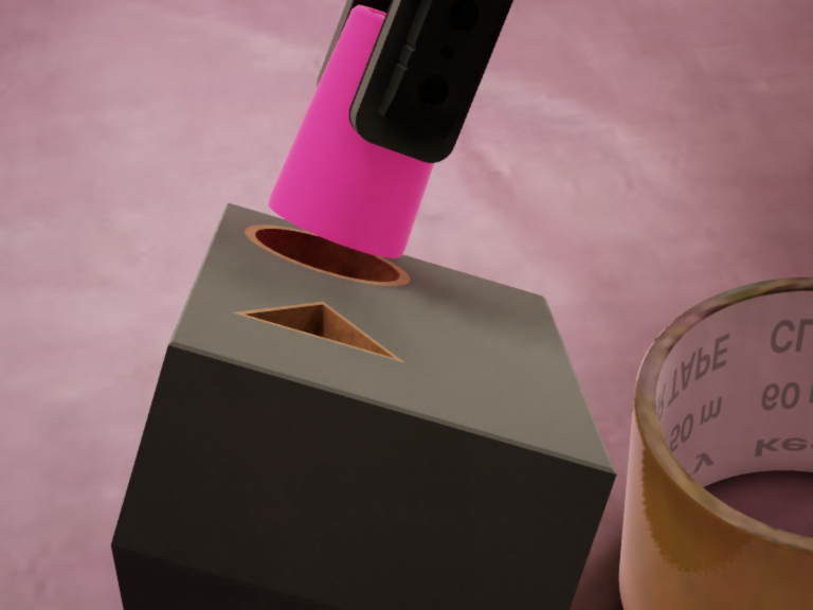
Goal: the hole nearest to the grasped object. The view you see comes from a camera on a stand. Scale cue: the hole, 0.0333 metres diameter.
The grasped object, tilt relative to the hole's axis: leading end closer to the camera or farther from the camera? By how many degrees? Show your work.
Leading end at (335, 228)
10 mm back along its center line: (351, 186)
If it were straight, that would be at (348, 185)
The difference has a component of 0.1 px farther from the camera
At about 0.78 px/mm, that's 0.1 / 0.78 = 0.1 mm
Its rear end leans asin(0.1 / 10) = 1° that way, so its leading end points closer to the camera
Answer: closer, 1 degree
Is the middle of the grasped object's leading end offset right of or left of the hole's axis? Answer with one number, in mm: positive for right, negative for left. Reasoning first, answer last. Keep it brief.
Leading end at (335, 228), hole at (327, 254)
Gap along the axis ≈ 6.0 mm
Pushed straight in, it lands at (327, 254)
Its miss has a component of 0.3 px left
Scale that way ≈ 4.58 px/mm
Offset = 0.3 / 4.58 = 0.1 mm
Answer: -0.1
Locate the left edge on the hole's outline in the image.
(254, 232)
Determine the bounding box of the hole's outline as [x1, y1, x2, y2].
[255, 228, 399, 281]
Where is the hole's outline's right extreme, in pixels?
(400, 276)
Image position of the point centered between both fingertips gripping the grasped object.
(387, 100)
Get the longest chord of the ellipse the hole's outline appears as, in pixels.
151 px
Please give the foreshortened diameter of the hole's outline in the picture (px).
32 px
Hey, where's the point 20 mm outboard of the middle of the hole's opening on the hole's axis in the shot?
(354, 167)
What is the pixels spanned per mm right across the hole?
4.6
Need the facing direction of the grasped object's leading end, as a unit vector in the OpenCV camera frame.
[-0.37, 0.91, 0.20]
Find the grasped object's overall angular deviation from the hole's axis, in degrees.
5 degrees
